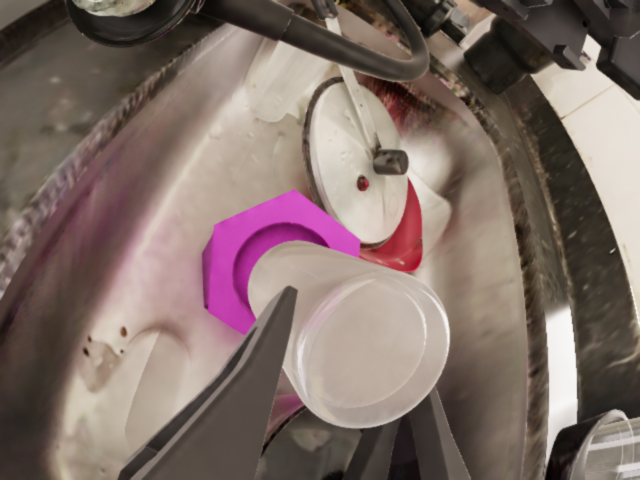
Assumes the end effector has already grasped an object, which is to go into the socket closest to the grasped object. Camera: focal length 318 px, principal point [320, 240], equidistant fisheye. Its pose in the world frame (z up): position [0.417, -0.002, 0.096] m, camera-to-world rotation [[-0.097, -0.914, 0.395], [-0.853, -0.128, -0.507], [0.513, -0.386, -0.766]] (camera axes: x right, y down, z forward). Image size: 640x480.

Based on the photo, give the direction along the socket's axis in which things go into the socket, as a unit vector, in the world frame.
[0.46, -0.27, -0.85]

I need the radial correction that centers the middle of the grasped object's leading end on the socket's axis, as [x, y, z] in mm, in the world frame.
[7.7, 7.8, 1.6]

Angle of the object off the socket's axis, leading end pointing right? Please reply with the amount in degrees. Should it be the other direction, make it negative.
0

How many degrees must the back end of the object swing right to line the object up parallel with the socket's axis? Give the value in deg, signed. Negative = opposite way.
0

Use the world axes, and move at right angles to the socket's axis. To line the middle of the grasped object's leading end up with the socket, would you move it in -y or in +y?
+y

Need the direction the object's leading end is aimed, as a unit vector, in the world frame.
[0.45, -0.27, -0.85]

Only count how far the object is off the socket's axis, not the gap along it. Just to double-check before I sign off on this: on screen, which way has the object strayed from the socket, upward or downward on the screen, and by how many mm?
Downward, 9 mm

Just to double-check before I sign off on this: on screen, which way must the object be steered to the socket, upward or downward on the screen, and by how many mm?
Upward, 9 mm

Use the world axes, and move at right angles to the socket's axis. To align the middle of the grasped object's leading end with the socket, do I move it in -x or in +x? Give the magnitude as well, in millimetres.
8 mm +x
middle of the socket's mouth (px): [285, 275]
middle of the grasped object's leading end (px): [297, 289]
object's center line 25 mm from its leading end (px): [305, 298]
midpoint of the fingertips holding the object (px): [352, 328]
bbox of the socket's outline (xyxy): [232, 222, 336, 326]
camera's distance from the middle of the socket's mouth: 20.0 cm
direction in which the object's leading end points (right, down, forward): [-0.25, -0.05, 0.97]
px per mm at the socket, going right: 1.6

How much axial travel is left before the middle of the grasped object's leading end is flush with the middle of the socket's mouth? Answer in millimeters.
Hard to tell from nearly end-on: probably 0 to 9 mm. A look from the side would settle it.
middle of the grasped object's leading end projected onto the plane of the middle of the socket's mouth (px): [296, 289]
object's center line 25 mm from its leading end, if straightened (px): [305, 299]
